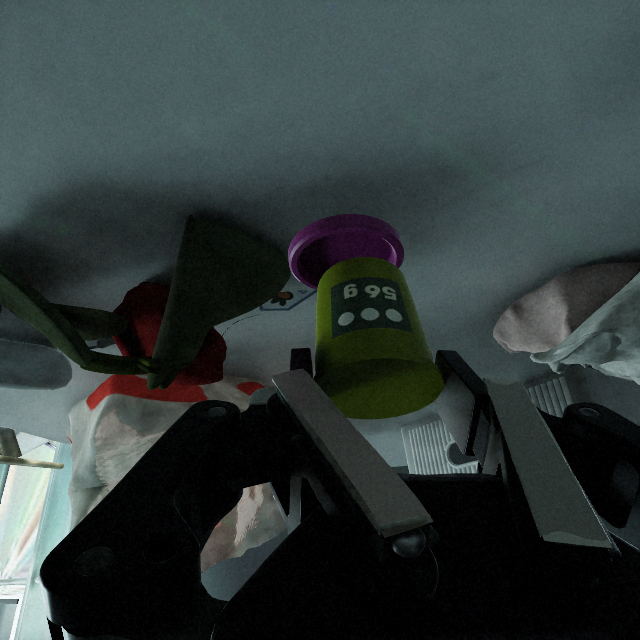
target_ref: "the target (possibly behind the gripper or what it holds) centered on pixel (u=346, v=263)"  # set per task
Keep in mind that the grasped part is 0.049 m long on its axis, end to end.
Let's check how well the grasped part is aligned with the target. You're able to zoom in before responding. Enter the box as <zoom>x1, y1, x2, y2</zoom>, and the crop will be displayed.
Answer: <zoom>220, 140, 500, 420</zoom>
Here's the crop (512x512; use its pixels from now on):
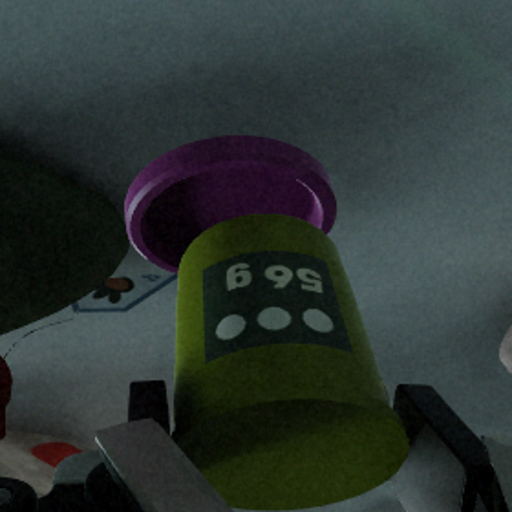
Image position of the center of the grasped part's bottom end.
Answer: [258, 267]
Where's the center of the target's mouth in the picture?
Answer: [231, 226]
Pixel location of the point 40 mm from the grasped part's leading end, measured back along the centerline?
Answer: [273, 419]
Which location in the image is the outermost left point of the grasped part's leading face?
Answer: [178, 275]
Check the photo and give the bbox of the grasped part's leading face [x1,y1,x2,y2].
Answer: [178, 210, 339, 316]
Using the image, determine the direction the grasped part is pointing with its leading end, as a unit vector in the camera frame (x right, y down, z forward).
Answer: [-0.02, -0.81, 0.59]
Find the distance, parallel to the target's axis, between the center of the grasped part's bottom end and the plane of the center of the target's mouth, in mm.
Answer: 12 mm
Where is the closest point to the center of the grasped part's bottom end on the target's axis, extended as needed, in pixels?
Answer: [235, 270]
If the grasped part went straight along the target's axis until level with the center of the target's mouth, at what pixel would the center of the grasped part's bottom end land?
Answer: [254, 223]
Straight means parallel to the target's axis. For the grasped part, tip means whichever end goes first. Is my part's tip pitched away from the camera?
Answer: Yes.
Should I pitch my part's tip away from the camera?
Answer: No.
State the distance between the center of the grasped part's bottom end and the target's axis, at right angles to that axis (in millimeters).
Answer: 5 mm
